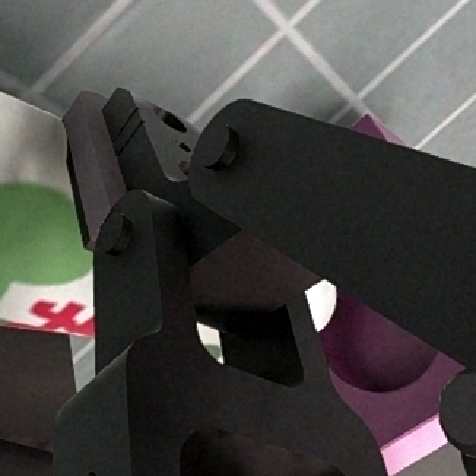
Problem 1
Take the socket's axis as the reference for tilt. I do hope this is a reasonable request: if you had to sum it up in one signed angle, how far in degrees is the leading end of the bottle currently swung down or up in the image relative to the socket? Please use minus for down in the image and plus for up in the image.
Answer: +3.3°
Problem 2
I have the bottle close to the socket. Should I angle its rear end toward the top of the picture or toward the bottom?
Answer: Top
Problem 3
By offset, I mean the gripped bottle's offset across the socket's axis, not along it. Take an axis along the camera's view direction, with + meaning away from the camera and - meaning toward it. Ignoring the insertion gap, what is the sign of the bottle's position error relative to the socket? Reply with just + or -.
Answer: +
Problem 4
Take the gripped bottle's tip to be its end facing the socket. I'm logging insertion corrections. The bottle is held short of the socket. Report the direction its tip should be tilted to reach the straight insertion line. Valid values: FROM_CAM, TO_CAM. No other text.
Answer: FROM_CAM
